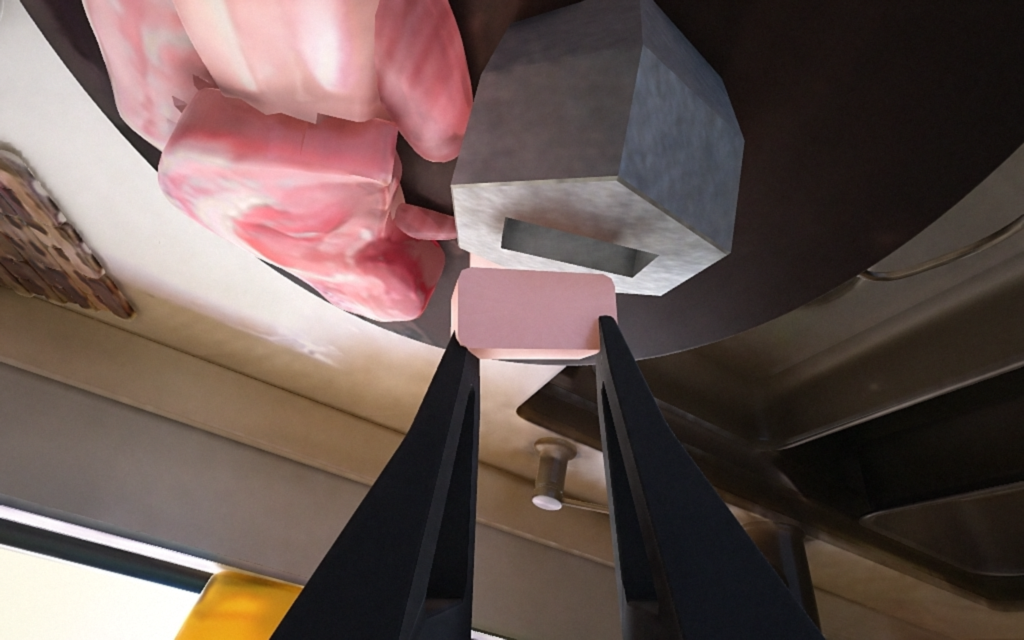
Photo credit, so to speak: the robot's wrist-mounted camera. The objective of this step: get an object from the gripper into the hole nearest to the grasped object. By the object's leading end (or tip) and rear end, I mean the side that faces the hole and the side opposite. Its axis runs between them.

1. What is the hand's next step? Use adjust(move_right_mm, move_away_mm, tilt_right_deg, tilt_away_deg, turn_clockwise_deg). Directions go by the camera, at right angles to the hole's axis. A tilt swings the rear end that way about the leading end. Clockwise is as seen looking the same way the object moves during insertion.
adjust(10.0, 2.3, -14, -1, -8)

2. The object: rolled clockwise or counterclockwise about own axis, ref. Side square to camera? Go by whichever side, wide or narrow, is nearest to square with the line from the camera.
clockwise

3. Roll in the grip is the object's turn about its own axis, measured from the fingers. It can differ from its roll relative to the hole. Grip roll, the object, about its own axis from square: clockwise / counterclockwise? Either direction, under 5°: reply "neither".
clockwise

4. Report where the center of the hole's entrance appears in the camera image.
(573, 250)

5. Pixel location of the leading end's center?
(528, 282)

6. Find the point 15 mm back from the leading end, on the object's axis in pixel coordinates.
(530, 339)

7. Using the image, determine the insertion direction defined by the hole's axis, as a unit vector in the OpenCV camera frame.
[0.22, -0.95, 0.21]

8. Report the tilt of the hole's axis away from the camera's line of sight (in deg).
68°

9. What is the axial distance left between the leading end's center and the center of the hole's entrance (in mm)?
12 mm

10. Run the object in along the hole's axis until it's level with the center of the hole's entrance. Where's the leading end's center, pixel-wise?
(538, 240)
